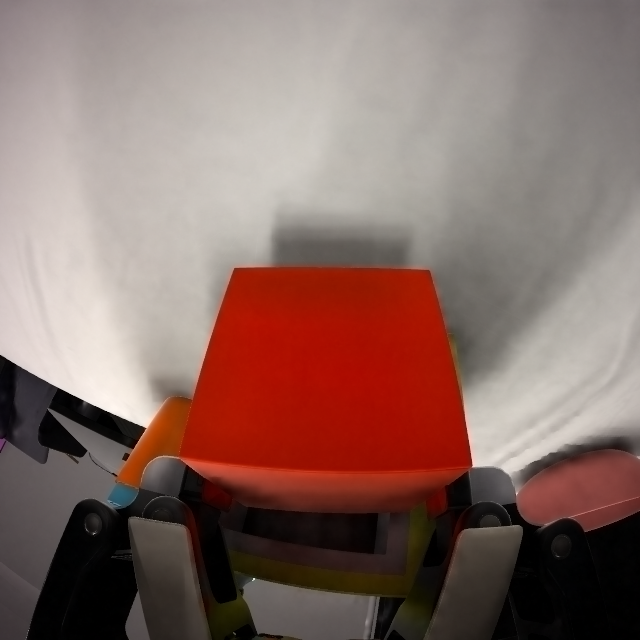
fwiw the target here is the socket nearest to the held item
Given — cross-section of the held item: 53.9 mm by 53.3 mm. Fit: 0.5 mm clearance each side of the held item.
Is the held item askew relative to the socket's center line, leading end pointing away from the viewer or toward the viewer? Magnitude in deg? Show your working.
If it were straight, the held item would be seen about 25° from end-on
It's seen about 21° from end-on
Its rear end leans 25 - 21 = 4° toward the viewer, so its leading end points away from the viewer
Final answer: away, 4°
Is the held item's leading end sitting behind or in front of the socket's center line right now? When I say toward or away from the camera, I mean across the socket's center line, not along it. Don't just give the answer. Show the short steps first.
Leading end at (329, 438), socket at (313, 469)
Gap along the axis ≈ 3.3 mm
Pushed straight in, it lands at (329, 442)
Its miss has a component of 26.4 px away from the viewer
Scale that way ≈ 2.58 px/mm
Offset = 26.4 / 2.58 = 10.2 mm
Final answer: behind
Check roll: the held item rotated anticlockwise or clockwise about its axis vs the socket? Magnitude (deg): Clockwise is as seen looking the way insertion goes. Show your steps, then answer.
Across its leading end, its midline runs from (254, 434) to (405, 438)
Matched to the socket, that would run from (255, 426) to (405, 445)
So it's rolled about 6° anticlockwise
Final answer: anticlockwise, 6°
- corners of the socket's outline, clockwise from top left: (257, 394), (395, 411), (385, 554), (217, 526)
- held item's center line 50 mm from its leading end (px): (328, 358)
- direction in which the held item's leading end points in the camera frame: [0.03, 0.66, 0.75]
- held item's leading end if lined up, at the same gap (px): (312, 466)
